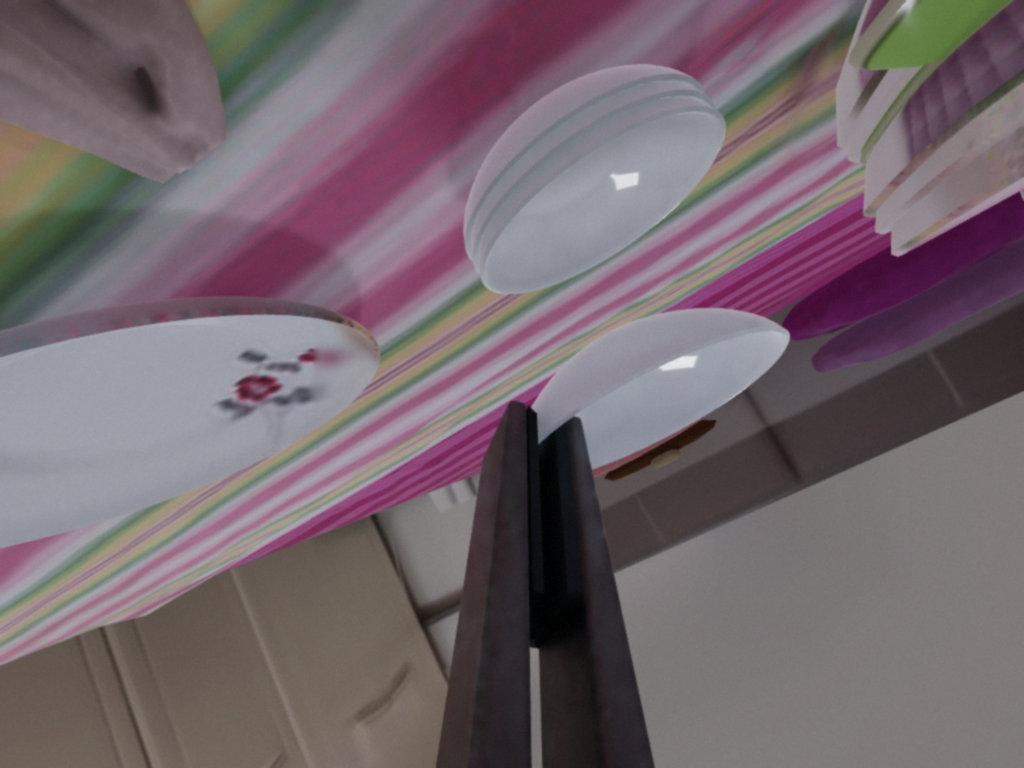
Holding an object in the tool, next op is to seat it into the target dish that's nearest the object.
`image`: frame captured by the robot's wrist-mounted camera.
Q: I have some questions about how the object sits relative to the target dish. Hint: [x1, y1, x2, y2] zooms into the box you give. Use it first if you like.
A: [310, 50, 820, 560]
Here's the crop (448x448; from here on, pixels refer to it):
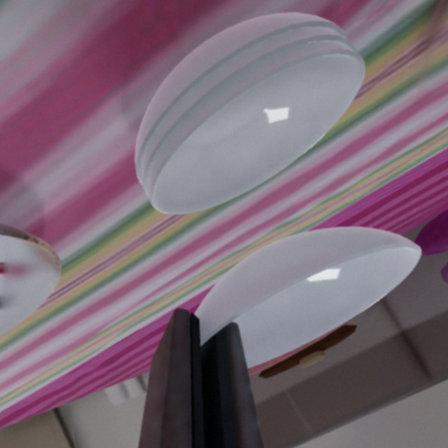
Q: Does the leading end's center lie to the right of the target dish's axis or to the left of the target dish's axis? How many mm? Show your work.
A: Leading end at (269, 270), target dish at (254, 147)
Gap along the axis ≈ 38.2 mm
Pushed straight in, it lands at (212, 173)
Its miss has a component of 49.2 px to the left
Scale that way ≈ 3.08 px/mm
Offset = 49.2 / 3.08 = 16.0 mm
Answer: Left, 16.0 mm
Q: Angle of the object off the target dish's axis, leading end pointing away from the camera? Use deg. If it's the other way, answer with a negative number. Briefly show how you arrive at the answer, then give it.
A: If it were straight, the object would be seen about 83° from end-on
It's seen about 70° from end-on
Its back end leans 83 - 70 = 13° nearer to the camera, so its leading end points further from the camera
Answer: 13
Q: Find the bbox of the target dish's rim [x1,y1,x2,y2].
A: [155, 56, 359, 211]
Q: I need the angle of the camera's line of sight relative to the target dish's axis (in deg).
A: 70°
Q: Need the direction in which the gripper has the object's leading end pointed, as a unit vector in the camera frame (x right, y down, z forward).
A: [-0.39, -0.84, 0.38]
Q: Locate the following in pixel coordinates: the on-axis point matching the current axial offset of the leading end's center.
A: (314, 245)
